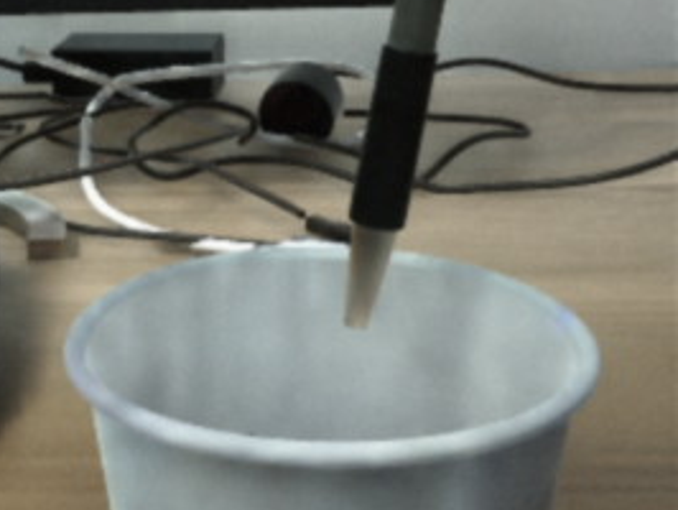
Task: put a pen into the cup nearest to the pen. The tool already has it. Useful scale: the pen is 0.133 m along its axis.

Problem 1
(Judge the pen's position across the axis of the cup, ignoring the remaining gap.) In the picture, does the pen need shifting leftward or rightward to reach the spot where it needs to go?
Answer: It needs shifting leftward.
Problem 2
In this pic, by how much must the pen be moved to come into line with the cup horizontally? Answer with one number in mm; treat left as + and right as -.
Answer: +5 mm
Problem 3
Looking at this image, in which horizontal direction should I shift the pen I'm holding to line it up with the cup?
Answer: To the left.
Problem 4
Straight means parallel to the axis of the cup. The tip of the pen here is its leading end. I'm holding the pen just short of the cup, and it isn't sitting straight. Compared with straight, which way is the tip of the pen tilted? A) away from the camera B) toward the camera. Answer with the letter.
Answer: B
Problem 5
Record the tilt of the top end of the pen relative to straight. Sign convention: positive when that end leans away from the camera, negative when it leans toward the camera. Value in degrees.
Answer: 4°
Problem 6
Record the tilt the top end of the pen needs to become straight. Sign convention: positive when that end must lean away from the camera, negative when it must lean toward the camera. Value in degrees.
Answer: -4°
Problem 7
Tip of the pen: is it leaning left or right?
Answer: Left.
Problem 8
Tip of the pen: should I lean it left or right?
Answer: Right.
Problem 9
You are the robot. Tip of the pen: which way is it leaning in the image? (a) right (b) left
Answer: b
